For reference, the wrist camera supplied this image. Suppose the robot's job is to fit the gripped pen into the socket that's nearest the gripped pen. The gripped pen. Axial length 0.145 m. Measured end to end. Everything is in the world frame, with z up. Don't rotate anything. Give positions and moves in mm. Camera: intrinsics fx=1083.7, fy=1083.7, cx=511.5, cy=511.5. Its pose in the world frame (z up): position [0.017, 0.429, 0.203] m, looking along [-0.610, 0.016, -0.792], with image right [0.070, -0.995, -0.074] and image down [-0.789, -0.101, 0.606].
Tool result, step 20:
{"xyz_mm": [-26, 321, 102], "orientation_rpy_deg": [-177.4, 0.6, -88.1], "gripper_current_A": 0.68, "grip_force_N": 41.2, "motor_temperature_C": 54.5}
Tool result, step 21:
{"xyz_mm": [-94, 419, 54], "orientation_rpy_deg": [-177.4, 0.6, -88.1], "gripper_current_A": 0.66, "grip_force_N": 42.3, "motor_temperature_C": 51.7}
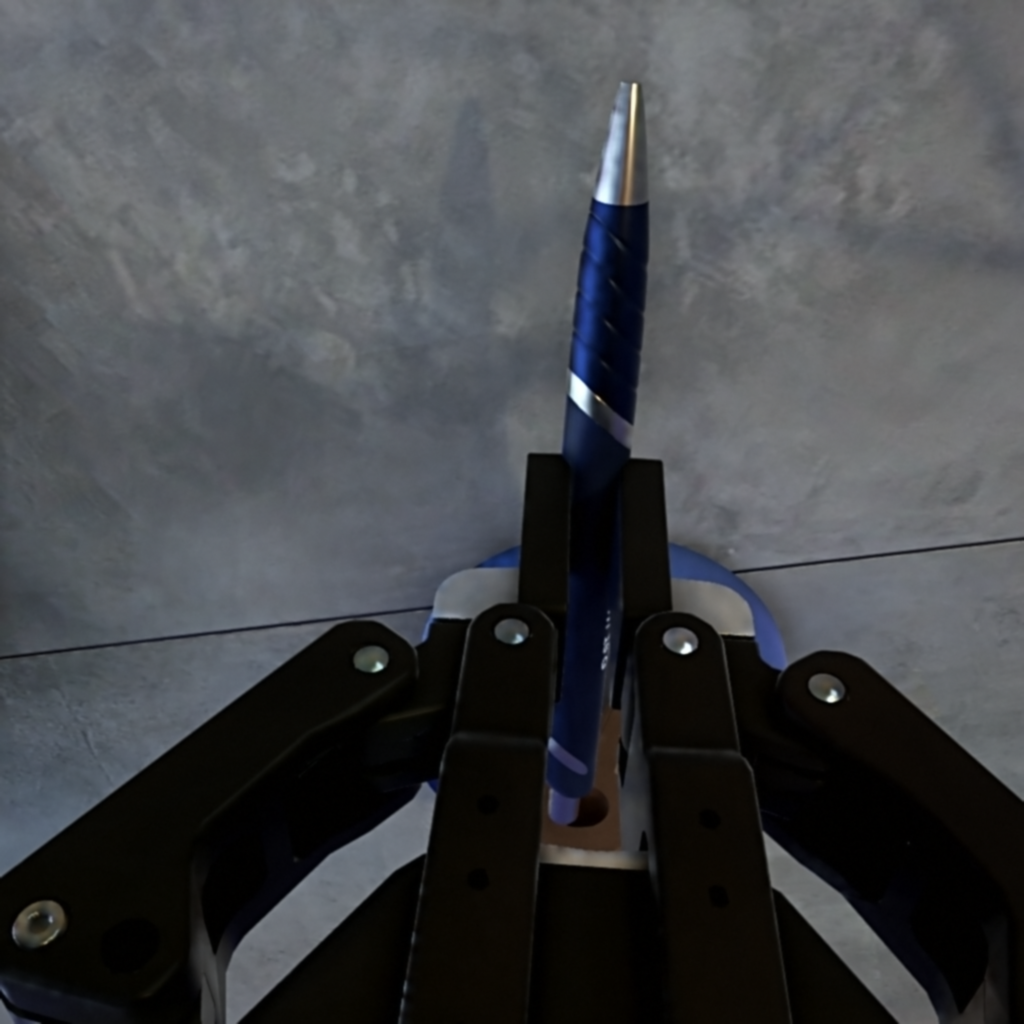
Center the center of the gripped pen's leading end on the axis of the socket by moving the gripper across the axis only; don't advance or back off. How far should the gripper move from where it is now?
[0, -4, -9]
